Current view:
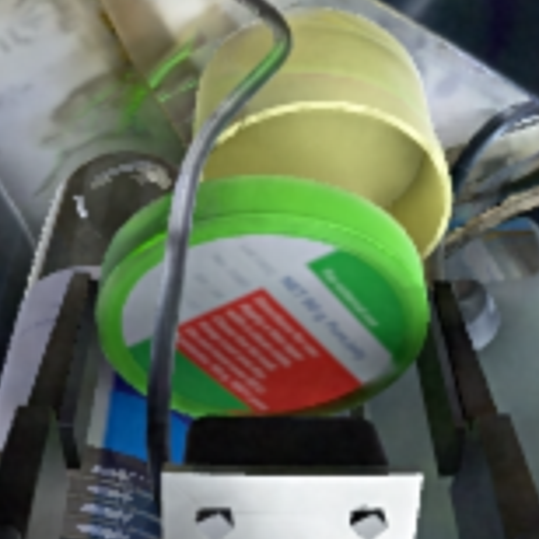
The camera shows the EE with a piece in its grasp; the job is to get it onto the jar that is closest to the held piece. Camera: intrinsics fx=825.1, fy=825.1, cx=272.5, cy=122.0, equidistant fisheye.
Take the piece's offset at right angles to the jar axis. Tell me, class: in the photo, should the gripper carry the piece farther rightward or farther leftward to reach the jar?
It should carry it farther rightward.
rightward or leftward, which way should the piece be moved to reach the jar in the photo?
rightward
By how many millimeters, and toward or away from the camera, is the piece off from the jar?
3.2 mm away from the camera.
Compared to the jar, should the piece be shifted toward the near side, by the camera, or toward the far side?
Toward the near side, 3.2 mm.
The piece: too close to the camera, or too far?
Too far
